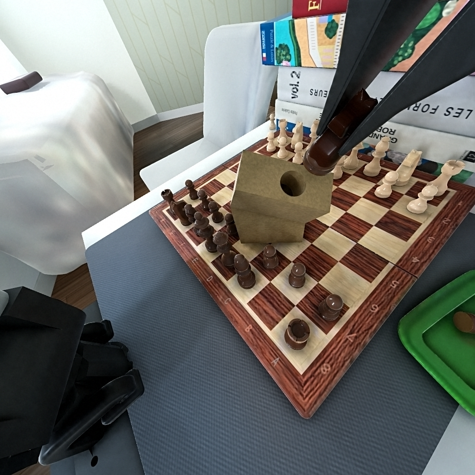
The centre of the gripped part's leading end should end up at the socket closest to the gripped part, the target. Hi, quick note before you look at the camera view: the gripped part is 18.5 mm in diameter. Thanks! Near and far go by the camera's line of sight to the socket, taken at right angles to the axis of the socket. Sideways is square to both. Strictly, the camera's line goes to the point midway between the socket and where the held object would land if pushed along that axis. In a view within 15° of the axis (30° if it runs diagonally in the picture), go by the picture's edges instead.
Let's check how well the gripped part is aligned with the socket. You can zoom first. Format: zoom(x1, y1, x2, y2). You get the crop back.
zoom(240, 40, 410, 210)
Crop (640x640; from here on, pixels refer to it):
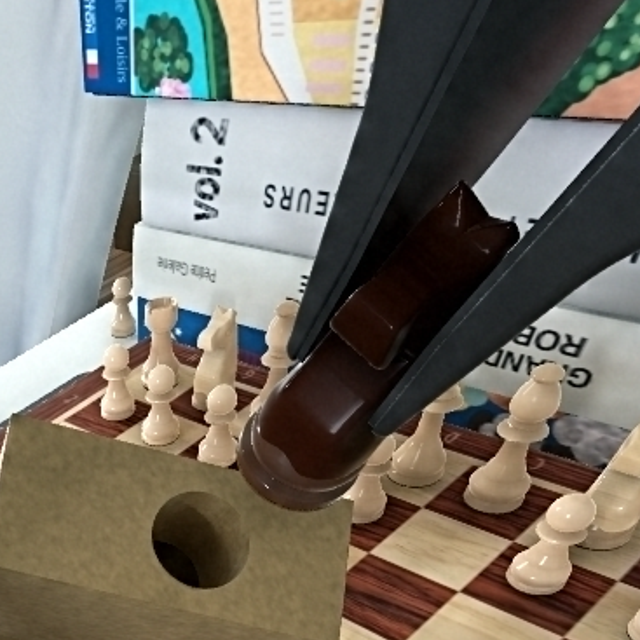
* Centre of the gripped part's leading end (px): (294, 460)
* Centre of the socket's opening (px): (201, 539)
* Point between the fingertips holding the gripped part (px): (358, 369)
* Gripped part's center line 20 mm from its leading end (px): (369, 355)
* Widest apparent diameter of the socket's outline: 103 px
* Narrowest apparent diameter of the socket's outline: 92 px
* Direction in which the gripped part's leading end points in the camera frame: [-0.05, 0.27, 0.96]
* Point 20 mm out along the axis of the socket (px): (253, 487)
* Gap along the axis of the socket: 28 mm
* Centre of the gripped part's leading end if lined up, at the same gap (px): (281, 460)
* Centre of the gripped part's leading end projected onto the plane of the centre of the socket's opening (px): (211, 539)

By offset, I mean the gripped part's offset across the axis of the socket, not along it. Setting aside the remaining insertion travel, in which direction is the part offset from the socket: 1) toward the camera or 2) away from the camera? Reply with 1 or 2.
2

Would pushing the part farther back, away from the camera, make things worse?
Yes
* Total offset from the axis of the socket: 2 mm
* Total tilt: 9°
